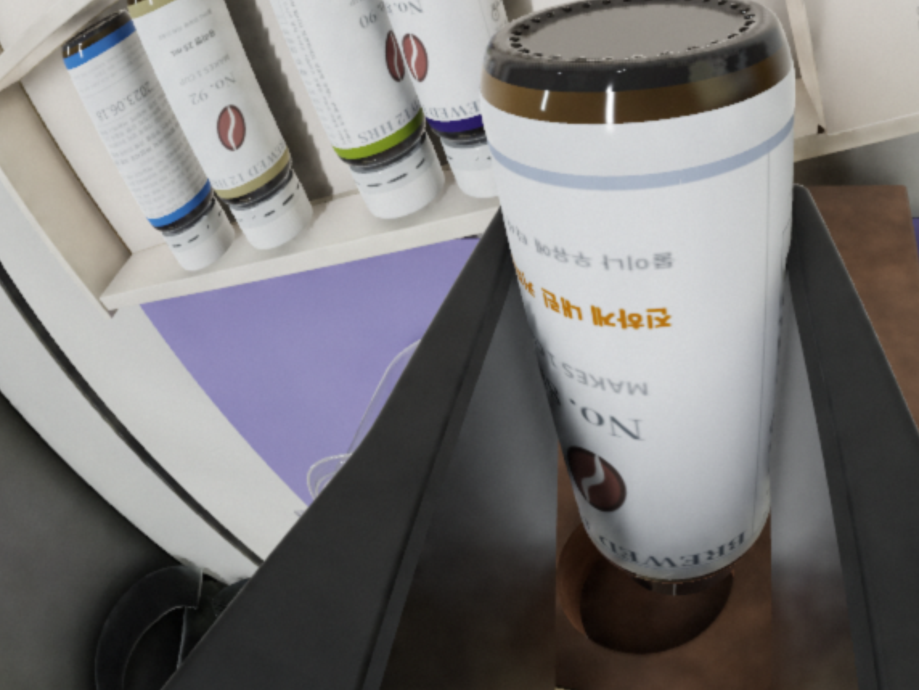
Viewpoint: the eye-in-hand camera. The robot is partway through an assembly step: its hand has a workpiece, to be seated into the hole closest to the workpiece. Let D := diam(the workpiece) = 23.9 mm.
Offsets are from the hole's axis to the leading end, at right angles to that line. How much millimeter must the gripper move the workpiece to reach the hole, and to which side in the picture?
6 mm to the left
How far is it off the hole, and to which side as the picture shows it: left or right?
6 mm to the right
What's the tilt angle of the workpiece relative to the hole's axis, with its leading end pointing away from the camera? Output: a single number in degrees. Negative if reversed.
-5
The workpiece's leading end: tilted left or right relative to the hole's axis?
Left
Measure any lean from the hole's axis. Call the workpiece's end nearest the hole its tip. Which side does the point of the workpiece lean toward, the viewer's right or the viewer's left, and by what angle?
The viewer's left, 6°
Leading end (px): [679, 540]
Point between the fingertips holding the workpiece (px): [666, 233]
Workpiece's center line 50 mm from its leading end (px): [652, 247]
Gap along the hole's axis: 11 mm
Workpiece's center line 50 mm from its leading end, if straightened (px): [607, 294]
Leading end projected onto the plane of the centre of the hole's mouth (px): [687, 567]
